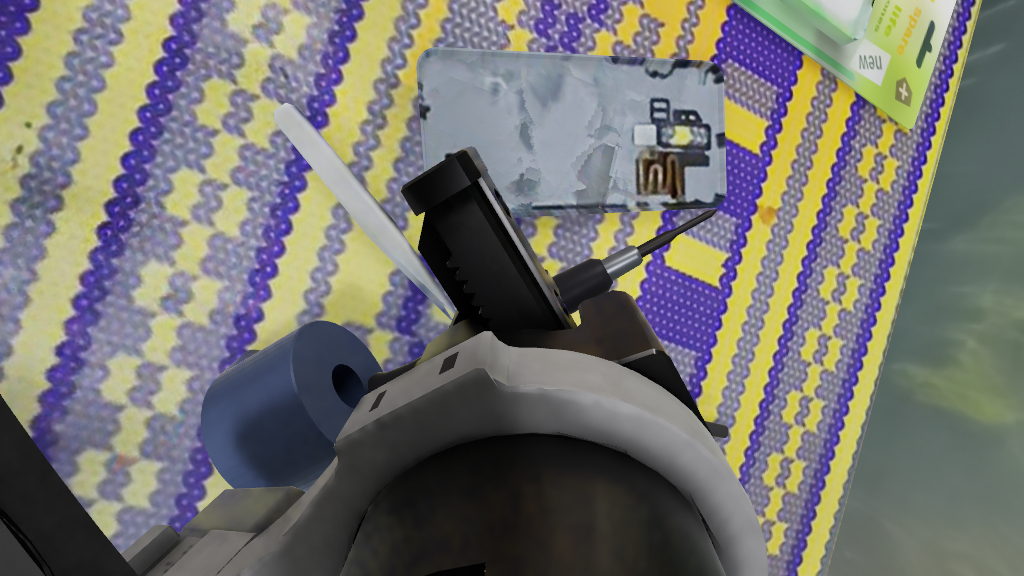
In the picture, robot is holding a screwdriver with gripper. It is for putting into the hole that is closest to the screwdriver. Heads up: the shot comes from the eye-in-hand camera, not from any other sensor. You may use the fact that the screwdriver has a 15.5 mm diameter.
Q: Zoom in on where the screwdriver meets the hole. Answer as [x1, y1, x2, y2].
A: [270, 350, 410, 490]
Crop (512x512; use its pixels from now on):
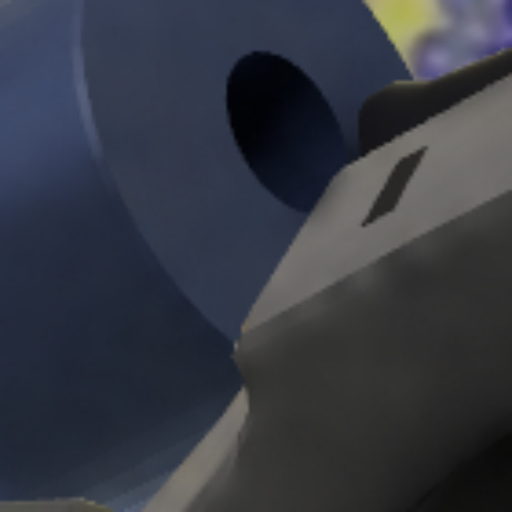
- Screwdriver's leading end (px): [404, 167]
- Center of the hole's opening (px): [289, 131]
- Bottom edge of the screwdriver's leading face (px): [442, 237]
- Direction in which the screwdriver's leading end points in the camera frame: [-0.86, 0.49, 0.17]
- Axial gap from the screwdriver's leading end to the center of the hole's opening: 3.0 mm
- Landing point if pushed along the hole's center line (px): [379, 180]

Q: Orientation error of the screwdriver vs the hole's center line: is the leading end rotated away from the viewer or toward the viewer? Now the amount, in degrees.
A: 2° toward

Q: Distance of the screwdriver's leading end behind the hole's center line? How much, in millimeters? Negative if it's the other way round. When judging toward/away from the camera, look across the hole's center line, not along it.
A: 9.9

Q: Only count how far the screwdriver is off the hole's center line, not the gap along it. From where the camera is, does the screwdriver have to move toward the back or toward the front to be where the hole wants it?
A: front

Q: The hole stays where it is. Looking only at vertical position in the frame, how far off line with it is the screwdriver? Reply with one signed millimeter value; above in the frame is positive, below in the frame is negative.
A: -8.2 mm

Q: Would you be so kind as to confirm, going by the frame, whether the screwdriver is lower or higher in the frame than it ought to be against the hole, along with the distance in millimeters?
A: Lower, 8.2 mm
